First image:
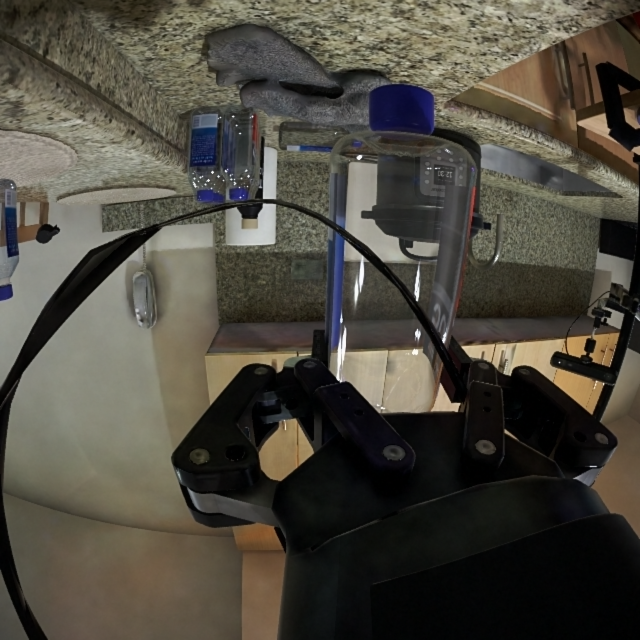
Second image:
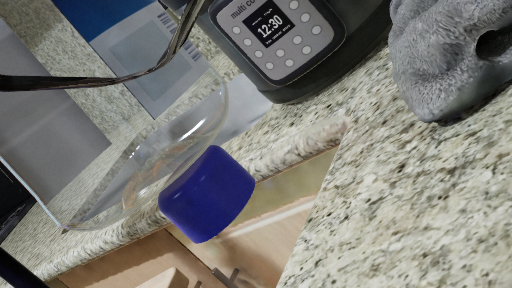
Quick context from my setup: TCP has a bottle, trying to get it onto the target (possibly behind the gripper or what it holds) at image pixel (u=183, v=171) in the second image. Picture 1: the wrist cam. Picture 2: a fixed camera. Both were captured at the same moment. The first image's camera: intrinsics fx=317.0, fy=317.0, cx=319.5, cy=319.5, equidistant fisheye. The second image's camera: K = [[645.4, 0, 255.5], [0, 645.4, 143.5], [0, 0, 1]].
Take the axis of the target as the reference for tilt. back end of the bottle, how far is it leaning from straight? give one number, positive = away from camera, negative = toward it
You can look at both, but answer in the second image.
+6°

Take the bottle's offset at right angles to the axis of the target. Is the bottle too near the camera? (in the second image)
Yes

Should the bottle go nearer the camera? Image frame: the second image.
No

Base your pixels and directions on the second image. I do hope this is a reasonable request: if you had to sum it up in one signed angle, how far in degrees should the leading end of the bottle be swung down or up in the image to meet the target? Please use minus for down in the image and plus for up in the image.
+6°

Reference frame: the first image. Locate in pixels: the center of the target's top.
(401, 134)

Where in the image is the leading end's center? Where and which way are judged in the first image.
(402, 139)

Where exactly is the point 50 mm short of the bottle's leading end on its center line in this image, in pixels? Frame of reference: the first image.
(395, 246)

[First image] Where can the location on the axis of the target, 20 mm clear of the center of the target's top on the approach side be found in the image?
(401, 174)

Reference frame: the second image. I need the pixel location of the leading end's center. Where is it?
(166, 175)

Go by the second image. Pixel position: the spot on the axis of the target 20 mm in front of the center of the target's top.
(141, 132)

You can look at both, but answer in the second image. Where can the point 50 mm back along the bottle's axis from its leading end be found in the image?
(63, 57)

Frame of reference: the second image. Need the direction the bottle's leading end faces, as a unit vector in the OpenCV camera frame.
[0.63, 0.76, 0.18]

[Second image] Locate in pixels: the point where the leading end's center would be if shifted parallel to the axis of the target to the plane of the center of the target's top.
(177, 185)

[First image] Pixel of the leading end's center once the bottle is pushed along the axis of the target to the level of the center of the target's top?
(402, 129)
